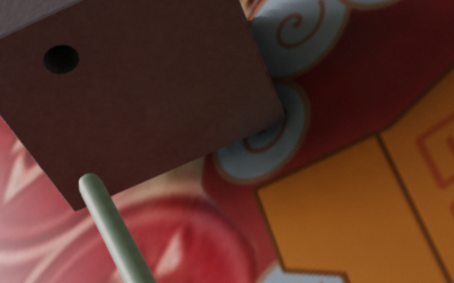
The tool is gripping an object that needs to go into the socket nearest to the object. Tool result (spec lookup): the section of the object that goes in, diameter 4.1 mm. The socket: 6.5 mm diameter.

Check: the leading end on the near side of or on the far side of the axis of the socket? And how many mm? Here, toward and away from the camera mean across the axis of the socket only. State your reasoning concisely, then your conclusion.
Leading end at (86, 178), socket at (61, 59)
Gap along the axis ≈ 33.8 mm
Pushed straight in, it lands at (55, 44)
Its miss has a component of 15.7 px to the near side
Scale that way ≈ 4.46 px/mm
Offset = 15.7 / 4.46 = 3.5 mm
So: Near side, 3.5 mm
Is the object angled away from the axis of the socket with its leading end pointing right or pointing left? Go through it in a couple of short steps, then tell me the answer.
Leading end at (86, 178)
10 mm back along its center line: (109, 221)
If it were straight, that would be at (97, 224)
The difference has a component of 11.9 px right
At about 6.52 px/mm, that's 11.9 / 6.52 = 1.8 mm
Its back end leans asin(1.8 / 10) = 10° that way, so its leading end points left
So: Left
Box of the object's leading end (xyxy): [75, 169, 97, 187]
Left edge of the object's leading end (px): (75, 182)
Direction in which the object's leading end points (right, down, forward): [-0.42, -0.73, 0.54]
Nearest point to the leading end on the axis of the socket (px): (92, 192)
